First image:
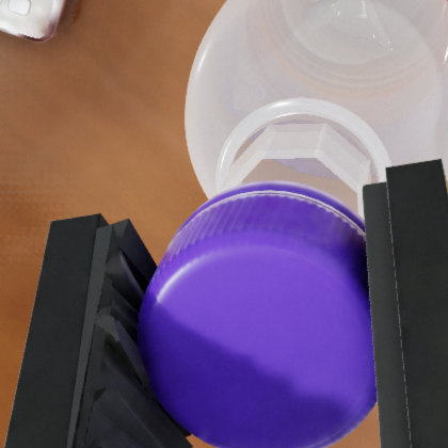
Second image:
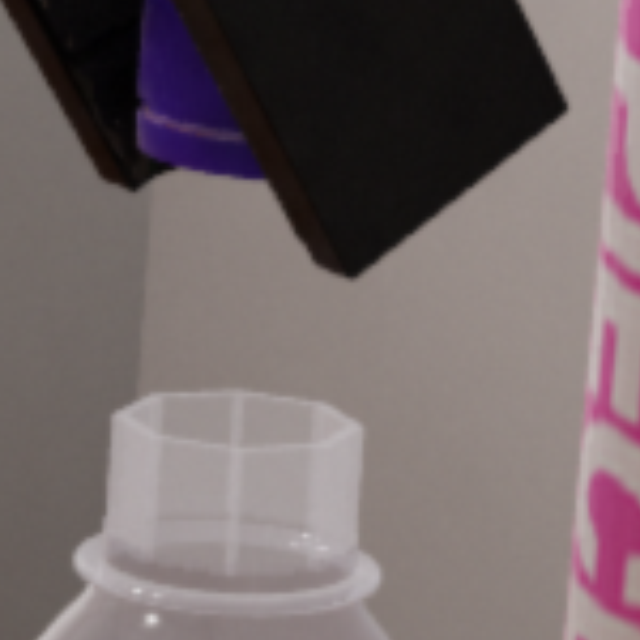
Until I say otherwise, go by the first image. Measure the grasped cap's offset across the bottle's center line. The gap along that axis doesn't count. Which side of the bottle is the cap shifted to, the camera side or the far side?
The camera side, 2.8 mm.

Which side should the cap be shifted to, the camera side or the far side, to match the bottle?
The far side, 2.8 mm.
